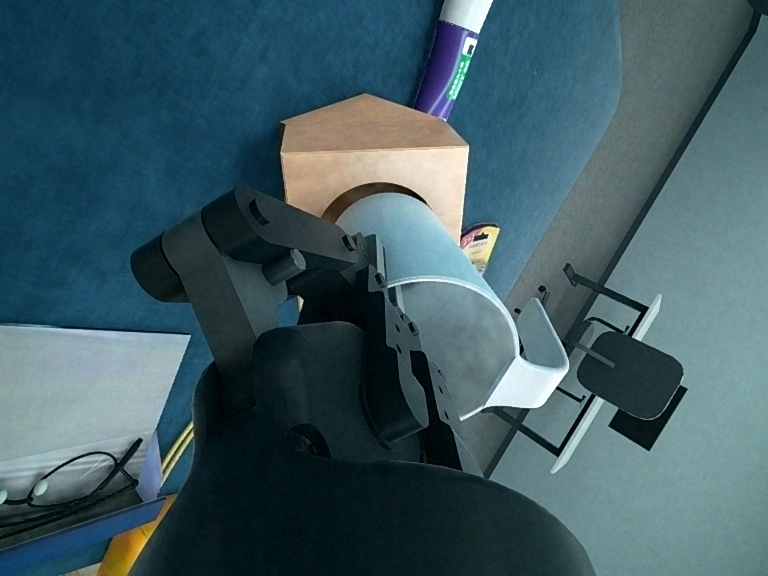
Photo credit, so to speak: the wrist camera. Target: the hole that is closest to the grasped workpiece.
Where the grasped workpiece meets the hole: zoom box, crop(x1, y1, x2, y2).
crop(260, 90, 530, 360)
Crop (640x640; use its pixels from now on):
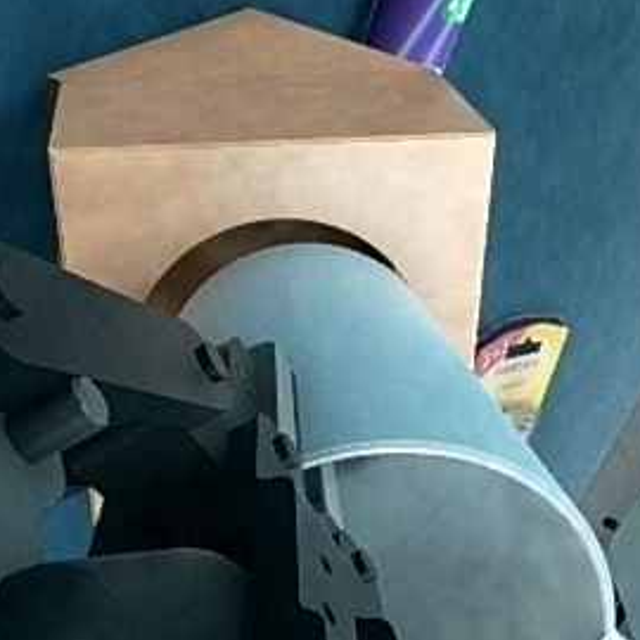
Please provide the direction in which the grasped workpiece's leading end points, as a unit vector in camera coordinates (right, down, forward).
[-0.12, -0.53, 0.84]
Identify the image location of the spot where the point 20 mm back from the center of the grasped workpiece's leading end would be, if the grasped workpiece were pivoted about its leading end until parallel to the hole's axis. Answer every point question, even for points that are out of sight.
(310, 410)
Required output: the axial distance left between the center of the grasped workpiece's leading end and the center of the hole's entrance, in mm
0.5
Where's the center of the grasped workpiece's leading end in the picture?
(299, 369)
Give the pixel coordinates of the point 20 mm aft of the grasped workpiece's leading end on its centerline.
(310, 409)
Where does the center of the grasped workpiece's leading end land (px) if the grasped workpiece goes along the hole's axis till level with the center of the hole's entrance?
(299, 368)
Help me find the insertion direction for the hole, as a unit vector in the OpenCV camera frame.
[-0.13, -0.54, 0.83]
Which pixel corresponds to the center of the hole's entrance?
(279, 360)
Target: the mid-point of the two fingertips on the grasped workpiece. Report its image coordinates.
(245, 425)
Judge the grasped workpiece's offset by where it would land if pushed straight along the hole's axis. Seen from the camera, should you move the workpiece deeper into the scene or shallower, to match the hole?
Shallower
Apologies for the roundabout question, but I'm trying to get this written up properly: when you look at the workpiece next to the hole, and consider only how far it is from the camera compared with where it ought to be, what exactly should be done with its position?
Move it closer to the camera
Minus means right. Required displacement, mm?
4.1 mm
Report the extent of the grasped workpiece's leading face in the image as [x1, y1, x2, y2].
[164, 241, 430, 481]
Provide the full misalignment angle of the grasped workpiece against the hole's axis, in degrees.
1
